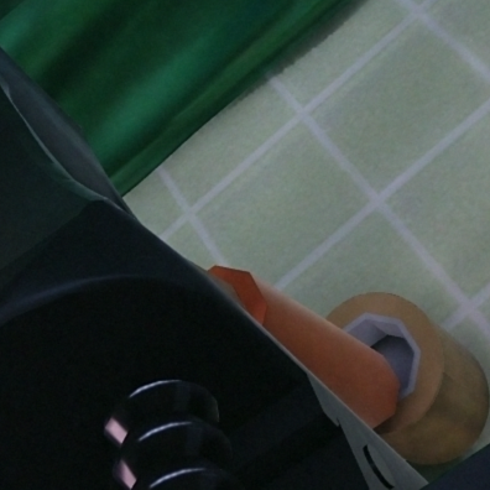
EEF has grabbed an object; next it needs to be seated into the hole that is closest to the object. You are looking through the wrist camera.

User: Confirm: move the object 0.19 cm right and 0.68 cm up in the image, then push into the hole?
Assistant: No. Tilt the object's rear end 3° left and 4° up in the image, pivoting on its leading end. Then make that move, and slide it straight in.
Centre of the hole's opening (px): (373, 361)
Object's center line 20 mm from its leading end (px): (331, 373)
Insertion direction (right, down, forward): [0.54, 0.49, 0.69]
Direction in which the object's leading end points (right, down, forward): [0.49, 0.44, 0.75]
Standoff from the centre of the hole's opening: 0.39 cm
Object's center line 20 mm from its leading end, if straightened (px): (325, 367)
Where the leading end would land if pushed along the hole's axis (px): (369, 393)
